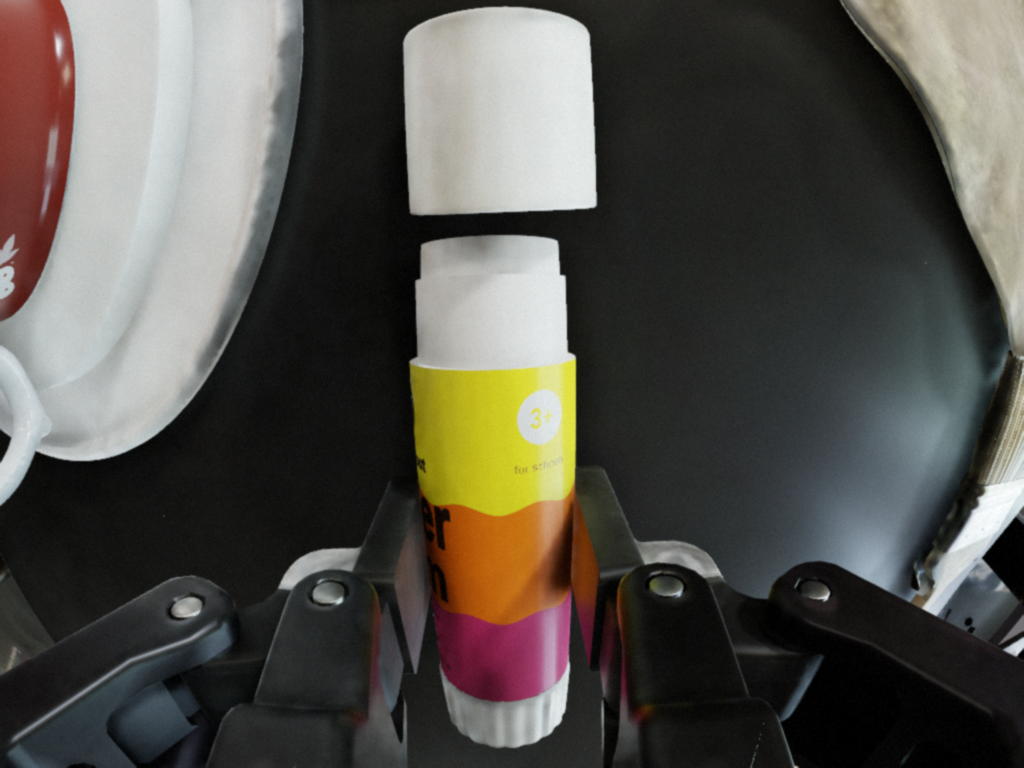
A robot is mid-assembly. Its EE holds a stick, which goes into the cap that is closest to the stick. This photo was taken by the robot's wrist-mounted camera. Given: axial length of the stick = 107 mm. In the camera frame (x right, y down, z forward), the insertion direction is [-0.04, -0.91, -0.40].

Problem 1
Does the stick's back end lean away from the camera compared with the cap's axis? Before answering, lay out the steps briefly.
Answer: Leading end at (489, 241)
50 mm back along its center line: (497, 509)
If it were straight, that would be at (502, 481)
The difference has a component of 33.0 px towards the camera
At about 2.93 px/mm, that's 33.0 / 2.93 = 11.3 mm
Its back end leans asin(11.3 / 50) = 13° that way, so its leading end points away from the camera
=> No

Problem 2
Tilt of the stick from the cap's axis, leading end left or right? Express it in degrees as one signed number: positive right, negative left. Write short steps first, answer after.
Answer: Leading end at (489, 241)
50 mm back along its center line: (497, 509)
If it were straight, that would be at (502, 481)
The difference has a component of 4.7 px left
At about 4.91 px/mm, that's 4.7 / 4.91 = 1.0 mm
Its back end leans asin(1.0 / 50) = 1° that way, so its leading end points right
=> 1
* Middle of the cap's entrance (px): (503, 207)
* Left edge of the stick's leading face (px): (421, 244)
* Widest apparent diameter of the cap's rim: 172 px
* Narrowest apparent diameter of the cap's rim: 8 px
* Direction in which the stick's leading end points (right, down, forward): [-0.02, -0.98, -0.19]
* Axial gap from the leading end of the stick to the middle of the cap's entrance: 6.0 mm
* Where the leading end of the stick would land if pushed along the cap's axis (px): (487, 207)
